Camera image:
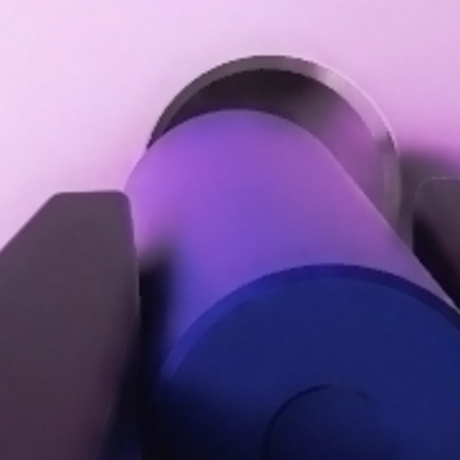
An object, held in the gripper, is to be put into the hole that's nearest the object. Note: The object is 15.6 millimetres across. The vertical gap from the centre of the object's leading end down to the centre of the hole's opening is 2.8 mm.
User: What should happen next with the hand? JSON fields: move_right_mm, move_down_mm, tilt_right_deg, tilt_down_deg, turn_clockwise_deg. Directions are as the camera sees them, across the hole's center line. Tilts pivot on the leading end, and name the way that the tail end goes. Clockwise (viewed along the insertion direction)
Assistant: {"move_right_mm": 2.3, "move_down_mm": -2.9, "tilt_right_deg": -4, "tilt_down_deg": -10, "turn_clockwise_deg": 0}
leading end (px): [237, 229]
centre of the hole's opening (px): [271, 184]
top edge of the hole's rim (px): [269, 55]
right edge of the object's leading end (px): [358, 227]
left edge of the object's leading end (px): [116, 230]
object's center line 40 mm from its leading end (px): [307, 396]
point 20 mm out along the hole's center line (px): [279, 182]
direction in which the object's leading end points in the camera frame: [0.00, -0.03, 1.00]
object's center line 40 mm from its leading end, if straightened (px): [242, 244]
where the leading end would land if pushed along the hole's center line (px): [236, 228]
